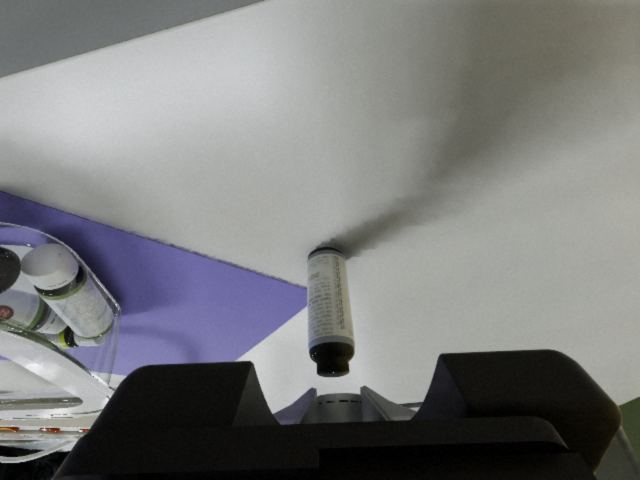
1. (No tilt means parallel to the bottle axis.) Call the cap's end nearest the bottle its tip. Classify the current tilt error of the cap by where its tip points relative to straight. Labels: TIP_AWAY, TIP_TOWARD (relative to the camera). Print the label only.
TIP_TOWARD
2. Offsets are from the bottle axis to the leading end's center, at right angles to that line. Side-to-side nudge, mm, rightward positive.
-2.0 mm
